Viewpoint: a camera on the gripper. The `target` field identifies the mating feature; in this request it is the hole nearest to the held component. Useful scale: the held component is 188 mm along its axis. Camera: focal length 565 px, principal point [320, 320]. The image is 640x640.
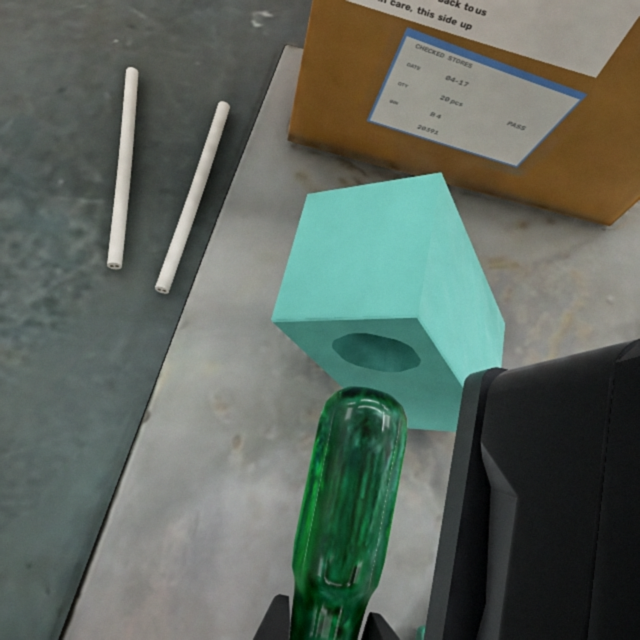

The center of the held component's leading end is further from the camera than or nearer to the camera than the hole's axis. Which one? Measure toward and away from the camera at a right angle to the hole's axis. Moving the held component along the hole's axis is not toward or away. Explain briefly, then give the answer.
Leading end at [370, 388], hole at [375, 353]
Gap along the axis ≈ 11.2 mm
Pushed straight in, it lands at [377, 351]
Its miss has a component of 2.3 px nearer to the camera
Scale that way ≈ 1.41 px/mm
Offset = 2.3 / 1.41 = 1.6 mm
Answer: nearer
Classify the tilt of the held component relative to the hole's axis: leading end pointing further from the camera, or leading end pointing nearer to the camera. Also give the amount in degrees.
nearer, 13°
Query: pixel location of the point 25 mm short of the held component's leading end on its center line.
[352, 482]
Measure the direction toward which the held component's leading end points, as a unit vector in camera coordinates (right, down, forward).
[0.21, -0.95, 0.22]
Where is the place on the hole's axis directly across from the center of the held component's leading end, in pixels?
[368, 390]
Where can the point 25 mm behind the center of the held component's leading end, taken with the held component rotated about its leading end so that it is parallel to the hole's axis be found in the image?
[352, 480]
